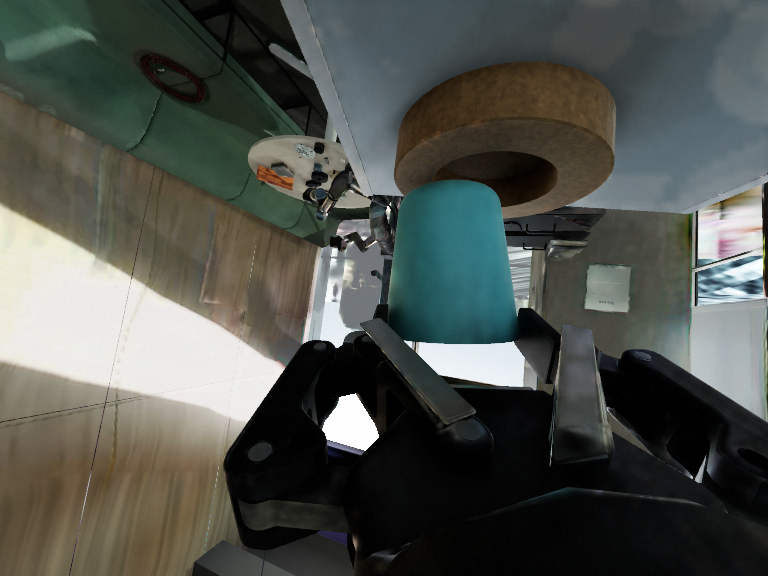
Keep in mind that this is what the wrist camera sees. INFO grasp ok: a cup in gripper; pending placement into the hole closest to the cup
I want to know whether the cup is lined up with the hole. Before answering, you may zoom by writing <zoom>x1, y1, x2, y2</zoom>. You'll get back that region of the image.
<zoom>320, 60, 660, 400</zoom>
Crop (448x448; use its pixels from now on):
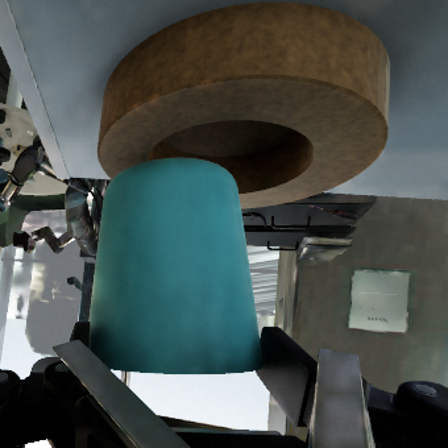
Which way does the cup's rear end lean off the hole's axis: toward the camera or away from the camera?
Away
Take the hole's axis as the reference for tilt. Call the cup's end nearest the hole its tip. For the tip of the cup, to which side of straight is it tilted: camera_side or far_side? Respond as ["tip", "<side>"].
["tip", "camera_side"]
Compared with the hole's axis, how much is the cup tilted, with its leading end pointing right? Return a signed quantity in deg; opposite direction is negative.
-5.4
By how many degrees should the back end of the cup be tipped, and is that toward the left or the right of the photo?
5.4°, toward the left.
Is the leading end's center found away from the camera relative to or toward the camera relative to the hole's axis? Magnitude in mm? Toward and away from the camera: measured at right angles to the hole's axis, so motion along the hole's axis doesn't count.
Away, 3.2 mm
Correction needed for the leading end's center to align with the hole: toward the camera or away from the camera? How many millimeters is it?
Toward, 3.2 mm
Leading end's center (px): (168, 176)
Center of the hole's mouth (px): (225, 164)
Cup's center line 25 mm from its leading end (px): (168, 230)
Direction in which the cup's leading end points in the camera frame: [0.00, -1.00, 0.05]
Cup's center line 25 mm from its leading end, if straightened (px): (163, 229)
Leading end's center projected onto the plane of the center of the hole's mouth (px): (169, 168)
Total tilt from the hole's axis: 7.2 degrees
